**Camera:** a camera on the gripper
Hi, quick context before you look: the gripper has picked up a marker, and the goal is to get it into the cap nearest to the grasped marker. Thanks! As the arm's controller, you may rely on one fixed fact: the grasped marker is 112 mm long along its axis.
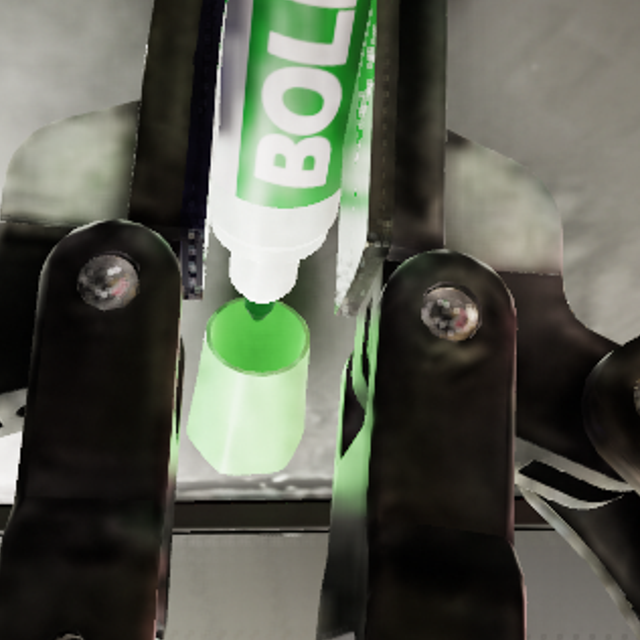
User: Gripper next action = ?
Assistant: It's lined up and straight, so slide it straight in.
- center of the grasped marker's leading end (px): (257, 317)
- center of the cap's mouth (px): (258, 335)
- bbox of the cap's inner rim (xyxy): [210, 299, 305, 372]
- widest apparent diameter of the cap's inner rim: 95 px
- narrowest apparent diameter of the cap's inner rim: 72 px
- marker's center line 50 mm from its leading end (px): (294, 20)
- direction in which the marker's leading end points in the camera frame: [-0.08, 0.67, 0.74]
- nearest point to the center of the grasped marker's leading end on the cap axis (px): (259, 327)
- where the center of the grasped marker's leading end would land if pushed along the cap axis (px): (256, 324)
